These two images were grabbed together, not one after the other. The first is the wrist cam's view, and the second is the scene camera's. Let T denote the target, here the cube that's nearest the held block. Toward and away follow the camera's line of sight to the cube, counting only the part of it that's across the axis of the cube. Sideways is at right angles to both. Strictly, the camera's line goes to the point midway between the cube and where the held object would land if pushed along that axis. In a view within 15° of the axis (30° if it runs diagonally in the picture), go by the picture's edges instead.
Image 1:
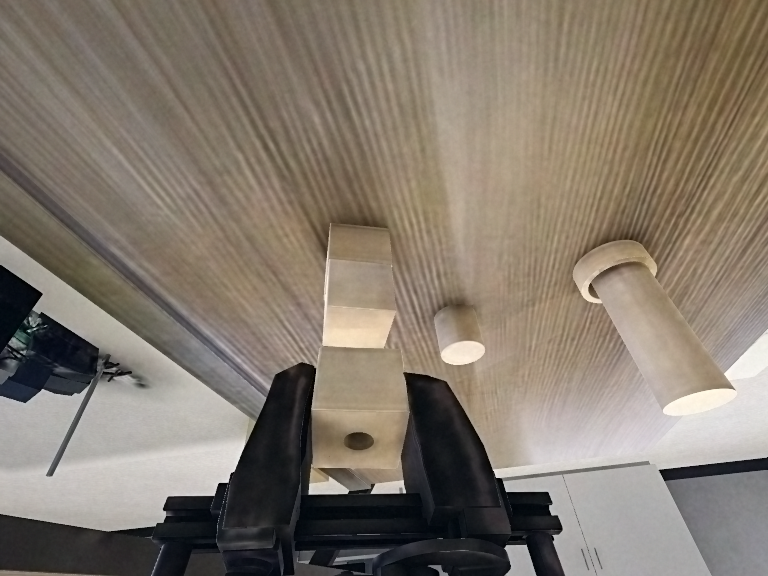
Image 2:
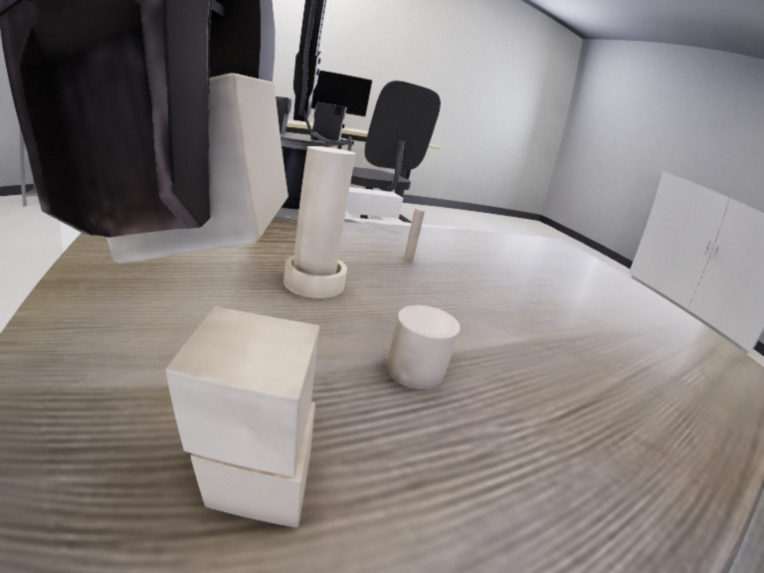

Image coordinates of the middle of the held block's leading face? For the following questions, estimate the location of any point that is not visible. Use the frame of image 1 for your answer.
(358, 375)

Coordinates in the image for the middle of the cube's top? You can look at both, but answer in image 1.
(357, 330)

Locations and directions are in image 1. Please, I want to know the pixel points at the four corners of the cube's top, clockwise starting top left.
(326, 306), (397, 311), (383, 349), (321, 346)

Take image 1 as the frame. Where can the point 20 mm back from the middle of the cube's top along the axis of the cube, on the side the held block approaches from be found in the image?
(358, 370)

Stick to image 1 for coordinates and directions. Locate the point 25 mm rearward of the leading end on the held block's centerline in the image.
(357, 434)

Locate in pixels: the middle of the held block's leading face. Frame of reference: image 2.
(206, 228)

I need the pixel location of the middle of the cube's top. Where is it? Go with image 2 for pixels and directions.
(248, 344)

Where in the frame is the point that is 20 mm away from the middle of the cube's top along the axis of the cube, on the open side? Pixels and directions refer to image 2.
(250, 266)

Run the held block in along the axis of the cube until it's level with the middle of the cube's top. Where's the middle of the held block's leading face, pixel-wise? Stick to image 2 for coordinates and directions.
(209, 340)

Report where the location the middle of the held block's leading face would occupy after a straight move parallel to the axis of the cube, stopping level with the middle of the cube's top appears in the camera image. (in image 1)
(357, 316)

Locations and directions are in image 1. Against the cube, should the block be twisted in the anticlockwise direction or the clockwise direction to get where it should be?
clockwise

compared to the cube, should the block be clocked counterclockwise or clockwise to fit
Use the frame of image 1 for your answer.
clockwise

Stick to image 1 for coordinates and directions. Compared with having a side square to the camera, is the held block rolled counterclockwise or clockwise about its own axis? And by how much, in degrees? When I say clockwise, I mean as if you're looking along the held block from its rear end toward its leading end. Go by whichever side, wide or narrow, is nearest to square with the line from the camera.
Clockwise, 4°

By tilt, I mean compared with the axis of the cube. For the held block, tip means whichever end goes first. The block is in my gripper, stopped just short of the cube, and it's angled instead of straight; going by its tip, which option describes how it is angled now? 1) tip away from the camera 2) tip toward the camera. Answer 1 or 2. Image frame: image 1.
1

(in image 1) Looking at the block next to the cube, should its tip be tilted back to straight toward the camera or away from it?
Its tip should be tilted back toward the camera.

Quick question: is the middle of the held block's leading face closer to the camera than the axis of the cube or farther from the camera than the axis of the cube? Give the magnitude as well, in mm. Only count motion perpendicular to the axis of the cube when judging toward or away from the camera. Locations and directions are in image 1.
Closer, 9.7 mm

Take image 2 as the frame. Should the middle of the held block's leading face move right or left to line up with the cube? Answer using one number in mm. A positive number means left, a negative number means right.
-9.5

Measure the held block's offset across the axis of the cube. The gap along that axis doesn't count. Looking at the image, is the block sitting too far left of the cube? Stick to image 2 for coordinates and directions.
Yes
